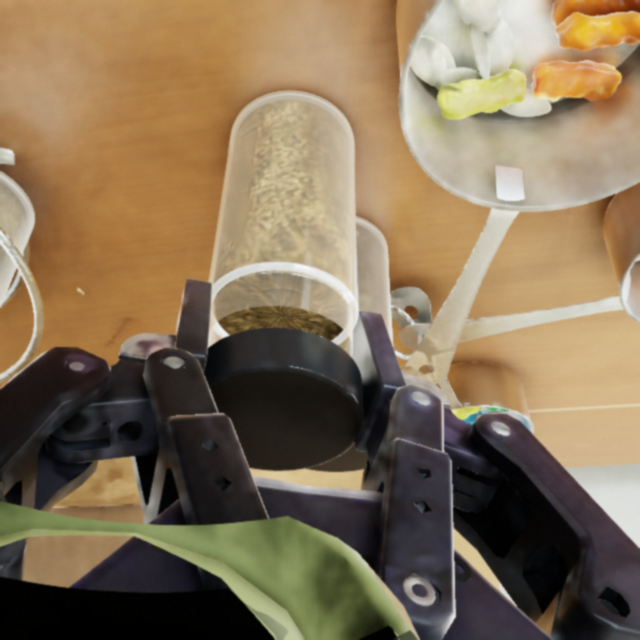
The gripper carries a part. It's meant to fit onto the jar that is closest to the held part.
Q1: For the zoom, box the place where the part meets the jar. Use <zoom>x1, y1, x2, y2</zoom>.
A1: <zoom>140, 220, 430, 510</zoom>
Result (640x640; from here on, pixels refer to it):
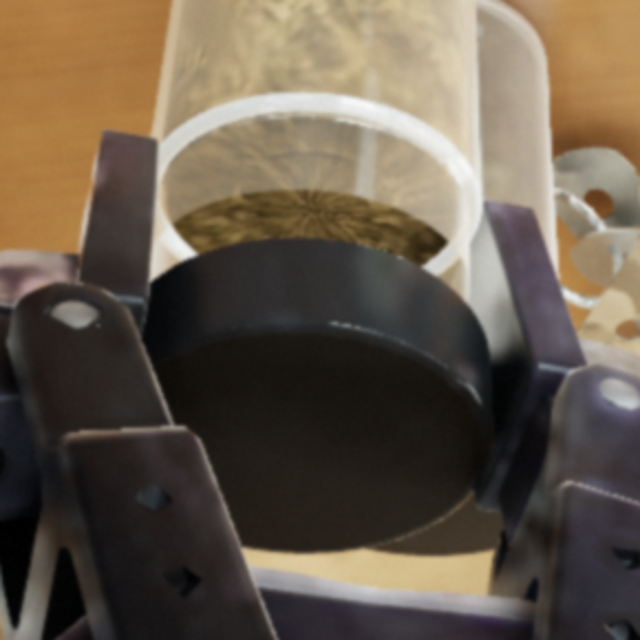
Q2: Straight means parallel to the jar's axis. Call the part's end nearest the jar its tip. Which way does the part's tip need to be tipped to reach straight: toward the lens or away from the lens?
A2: Toward the lens, by 8°.
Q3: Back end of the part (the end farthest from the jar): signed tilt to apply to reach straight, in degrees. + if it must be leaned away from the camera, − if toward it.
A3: 8°
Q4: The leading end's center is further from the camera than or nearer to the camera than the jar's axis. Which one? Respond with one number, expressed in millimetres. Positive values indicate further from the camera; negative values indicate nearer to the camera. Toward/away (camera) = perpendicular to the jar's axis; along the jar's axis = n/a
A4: +2.0
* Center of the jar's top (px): (311, 218)
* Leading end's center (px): (303, 365)
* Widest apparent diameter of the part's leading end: 375 px
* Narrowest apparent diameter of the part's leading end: 237 px
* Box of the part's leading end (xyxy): [114, 235, 490, 473]
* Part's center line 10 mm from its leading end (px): (299, 433)
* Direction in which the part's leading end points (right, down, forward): [0.00, -0.71, 0.70]
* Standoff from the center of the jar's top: 20.3 mm
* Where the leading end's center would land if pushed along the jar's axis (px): (311, 227)
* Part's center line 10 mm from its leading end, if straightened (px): (298, 439)
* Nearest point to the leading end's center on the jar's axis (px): (303, 356)
